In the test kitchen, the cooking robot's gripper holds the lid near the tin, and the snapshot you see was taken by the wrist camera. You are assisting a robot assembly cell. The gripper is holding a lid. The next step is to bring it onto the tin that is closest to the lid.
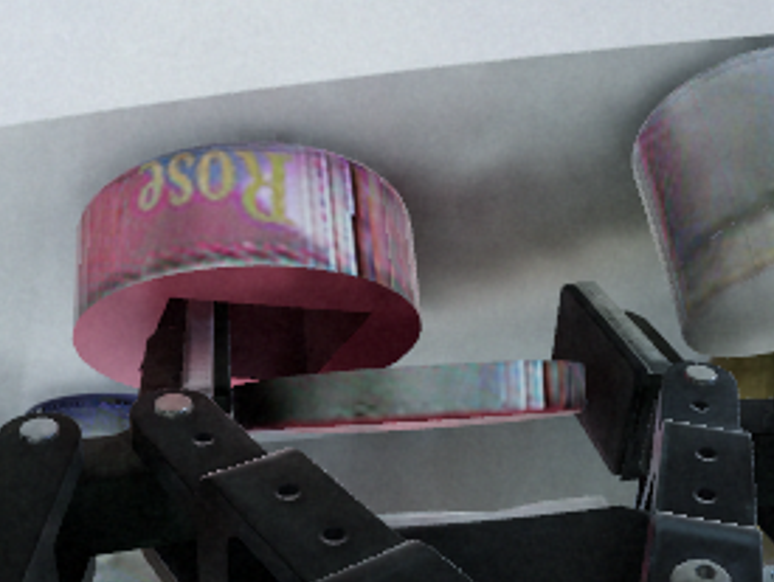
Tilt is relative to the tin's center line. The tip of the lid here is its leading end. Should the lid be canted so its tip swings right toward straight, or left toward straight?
Left
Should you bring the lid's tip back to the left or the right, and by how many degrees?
The left, 2°
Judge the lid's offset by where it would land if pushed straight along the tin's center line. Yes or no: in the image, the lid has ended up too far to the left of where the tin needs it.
No
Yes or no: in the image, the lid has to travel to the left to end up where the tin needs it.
Yes
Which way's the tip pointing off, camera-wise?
Toward the camera.
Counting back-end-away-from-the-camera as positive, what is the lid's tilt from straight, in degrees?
15 degrees
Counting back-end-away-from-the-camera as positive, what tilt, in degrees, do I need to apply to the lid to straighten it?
-15 degrees
